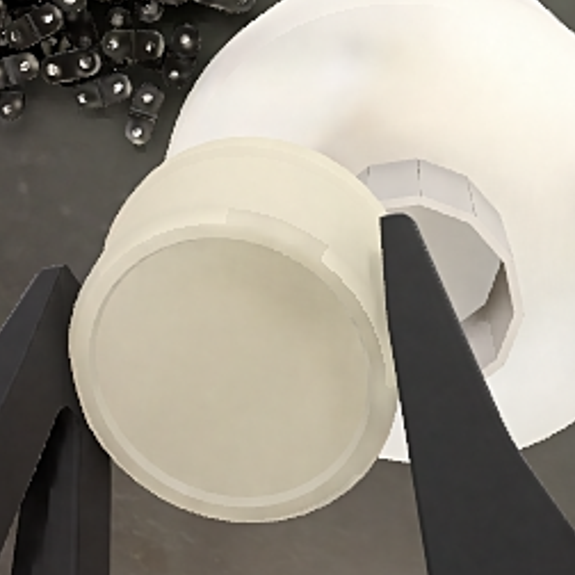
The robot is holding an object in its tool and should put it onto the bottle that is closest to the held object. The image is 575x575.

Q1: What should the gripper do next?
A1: Move the object 21.8 mm to the right and 6.8 mm away from the viewer. Then push it straight on.
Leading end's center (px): (257, 279)
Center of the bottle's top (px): (412, 299)
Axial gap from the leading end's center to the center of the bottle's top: 20.9 mm
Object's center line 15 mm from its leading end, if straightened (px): (239, 326)
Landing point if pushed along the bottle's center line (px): (276, 227)
